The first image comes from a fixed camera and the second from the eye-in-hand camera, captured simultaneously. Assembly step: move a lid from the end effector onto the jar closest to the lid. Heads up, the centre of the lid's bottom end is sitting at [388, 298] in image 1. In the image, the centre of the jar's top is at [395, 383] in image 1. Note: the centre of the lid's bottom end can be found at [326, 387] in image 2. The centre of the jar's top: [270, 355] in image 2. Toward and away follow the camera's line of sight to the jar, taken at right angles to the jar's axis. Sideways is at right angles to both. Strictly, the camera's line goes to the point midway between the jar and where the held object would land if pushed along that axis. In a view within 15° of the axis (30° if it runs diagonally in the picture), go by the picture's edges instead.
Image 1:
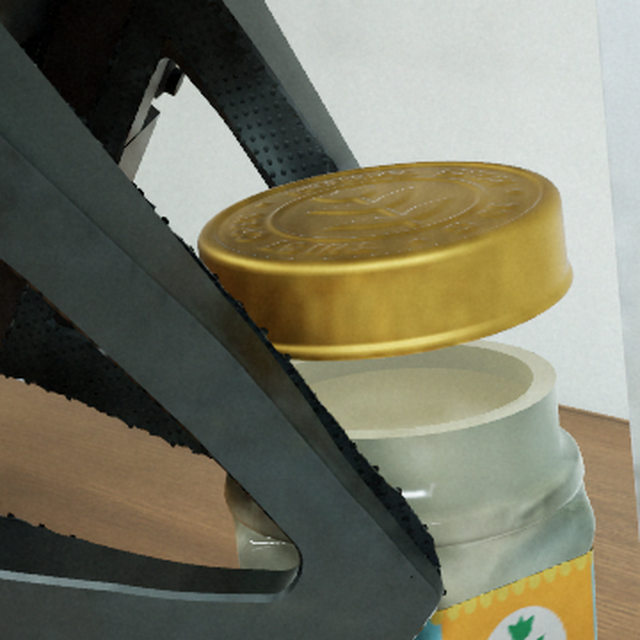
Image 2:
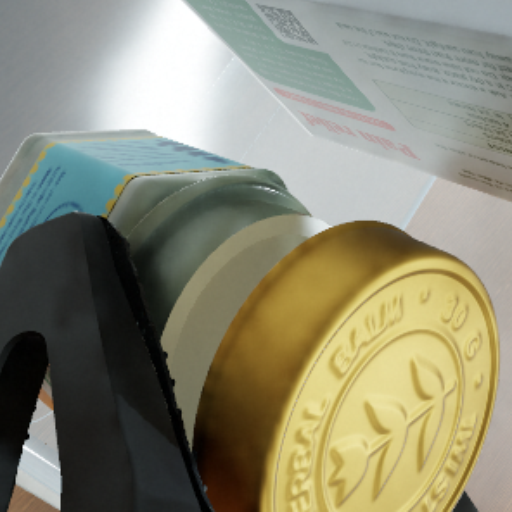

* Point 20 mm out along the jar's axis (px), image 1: [382, 207]
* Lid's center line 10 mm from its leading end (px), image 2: [393, 428]
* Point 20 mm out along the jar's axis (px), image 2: [392, 424]
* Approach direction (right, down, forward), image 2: [-0.60, -0.10, 0.79]
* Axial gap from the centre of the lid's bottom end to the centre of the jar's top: 9.8 mm
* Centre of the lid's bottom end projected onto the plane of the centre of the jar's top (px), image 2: [270, 355]
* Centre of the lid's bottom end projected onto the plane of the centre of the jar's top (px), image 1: [395, 384]

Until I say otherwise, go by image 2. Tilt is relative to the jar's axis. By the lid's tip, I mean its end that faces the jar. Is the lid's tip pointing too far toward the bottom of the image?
No

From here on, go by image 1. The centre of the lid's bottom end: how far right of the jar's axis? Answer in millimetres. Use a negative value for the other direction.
-0.1
